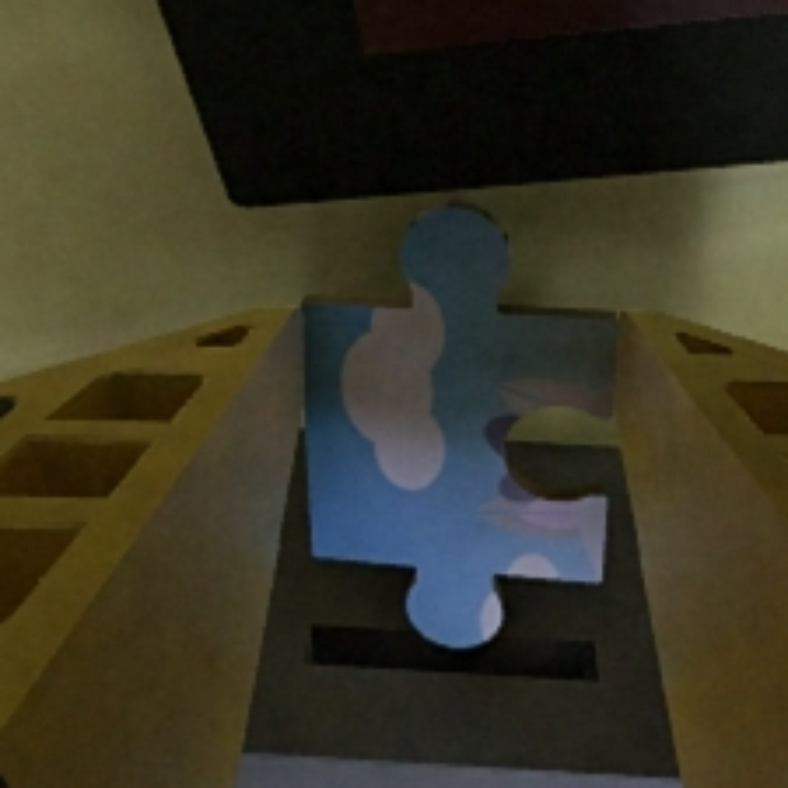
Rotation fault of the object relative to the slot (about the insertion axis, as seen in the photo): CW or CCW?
CW
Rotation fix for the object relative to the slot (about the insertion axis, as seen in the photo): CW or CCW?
CCW
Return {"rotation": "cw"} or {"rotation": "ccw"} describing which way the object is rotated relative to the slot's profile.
{"rotation": "cw"}
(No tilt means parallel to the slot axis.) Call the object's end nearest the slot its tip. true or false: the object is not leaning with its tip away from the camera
true
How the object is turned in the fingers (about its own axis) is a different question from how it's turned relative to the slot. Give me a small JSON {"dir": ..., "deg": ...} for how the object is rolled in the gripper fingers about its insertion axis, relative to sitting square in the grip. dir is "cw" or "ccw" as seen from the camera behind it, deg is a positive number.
{"dir": "cw", "deg": 6}
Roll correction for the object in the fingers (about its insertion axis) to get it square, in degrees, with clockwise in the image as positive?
-6°
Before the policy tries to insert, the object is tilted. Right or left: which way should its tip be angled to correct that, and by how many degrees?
Left, 4 degrees
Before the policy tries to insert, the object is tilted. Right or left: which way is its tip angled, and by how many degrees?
Right, 4 degrees
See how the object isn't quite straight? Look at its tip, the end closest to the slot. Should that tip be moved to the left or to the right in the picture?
Left
